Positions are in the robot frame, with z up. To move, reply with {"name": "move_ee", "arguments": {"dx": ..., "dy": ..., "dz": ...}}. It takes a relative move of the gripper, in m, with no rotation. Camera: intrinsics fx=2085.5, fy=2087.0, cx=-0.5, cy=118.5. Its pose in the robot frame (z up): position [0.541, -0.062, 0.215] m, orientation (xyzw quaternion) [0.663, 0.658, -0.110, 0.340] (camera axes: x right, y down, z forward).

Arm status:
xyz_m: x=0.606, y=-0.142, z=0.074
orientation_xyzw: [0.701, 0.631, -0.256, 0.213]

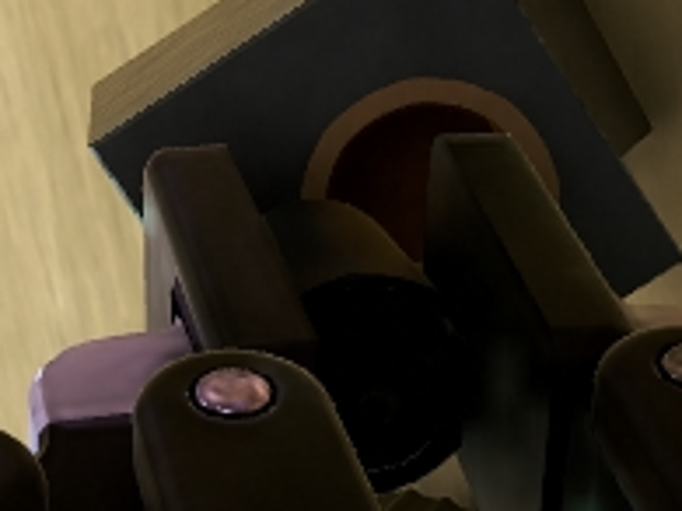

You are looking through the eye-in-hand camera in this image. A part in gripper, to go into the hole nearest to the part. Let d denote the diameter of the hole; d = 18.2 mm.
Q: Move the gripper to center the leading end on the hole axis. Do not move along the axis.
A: {"name": "move_ee", "arguments": {"dx": -0.005, "dy": 0.009, "dz": -0.007}}

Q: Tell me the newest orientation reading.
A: [0.701, 0.631, -0.256, 0.213]
